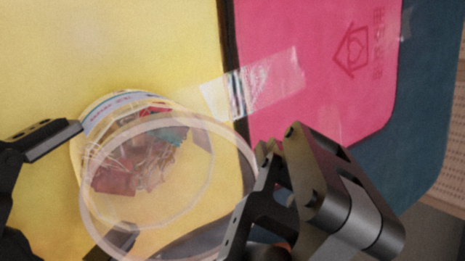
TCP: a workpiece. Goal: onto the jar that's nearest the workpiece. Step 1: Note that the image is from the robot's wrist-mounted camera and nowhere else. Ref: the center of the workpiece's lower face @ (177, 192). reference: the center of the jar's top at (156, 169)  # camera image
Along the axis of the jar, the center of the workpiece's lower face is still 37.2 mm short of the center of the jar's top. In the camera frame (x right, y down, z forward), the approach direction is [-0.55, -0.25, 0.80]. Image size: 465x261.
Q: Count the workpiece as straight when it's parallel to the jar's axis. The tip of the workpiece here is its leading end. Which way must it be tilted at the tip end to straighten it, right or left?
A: left
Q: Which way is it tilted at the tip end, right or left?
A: right
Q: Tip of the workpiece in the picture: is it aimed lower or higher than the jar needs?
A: higher
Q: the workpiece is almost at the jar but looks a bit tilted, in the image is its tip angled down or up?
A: its tip is angled up.
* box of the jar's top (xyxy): [82, 104, 214, 230]
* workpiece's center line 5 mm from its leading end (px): (177, 197)
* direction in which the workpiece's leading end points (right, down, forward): [-0.21, -0.36, 0.91]
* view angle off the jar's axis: 30°
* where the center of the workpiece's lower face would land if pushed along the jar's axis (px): (155, 169)
